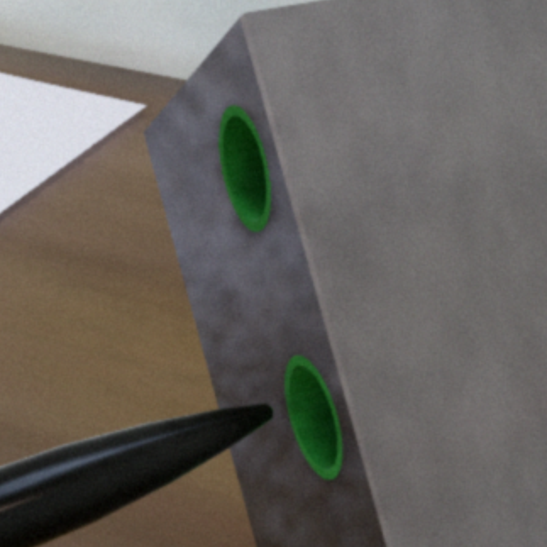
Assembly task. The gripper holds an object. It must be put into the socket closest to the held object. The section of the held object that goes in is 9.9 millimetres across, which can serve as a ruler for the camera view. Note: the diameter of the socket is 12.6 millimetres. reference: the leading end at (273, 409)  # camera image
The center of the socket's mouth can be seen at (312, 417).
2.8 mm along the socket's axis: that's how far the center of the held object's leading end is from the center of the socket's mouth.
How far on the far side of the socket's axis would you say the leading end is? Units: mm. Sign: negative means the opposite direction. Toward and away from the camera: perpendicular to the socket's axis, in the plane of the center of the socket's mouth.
4.6
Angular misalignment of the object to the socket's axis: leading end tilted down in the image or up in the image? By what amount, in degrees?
5 degrees up
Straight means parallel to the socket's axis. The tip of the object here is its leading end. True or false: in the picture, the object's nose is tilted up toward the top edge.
True
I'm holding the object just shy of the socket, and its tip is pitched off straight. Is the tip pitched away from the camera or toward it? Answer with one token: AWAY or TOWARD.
TOWARD
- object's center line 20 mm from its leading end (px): (118, 468)
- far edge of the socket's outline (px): (294, 422)
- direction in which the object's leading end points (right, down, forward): [0.90, -0.33, 0.28]
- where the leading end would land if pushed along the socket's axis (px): (293, 403)
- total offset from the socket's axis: 5.1 mm
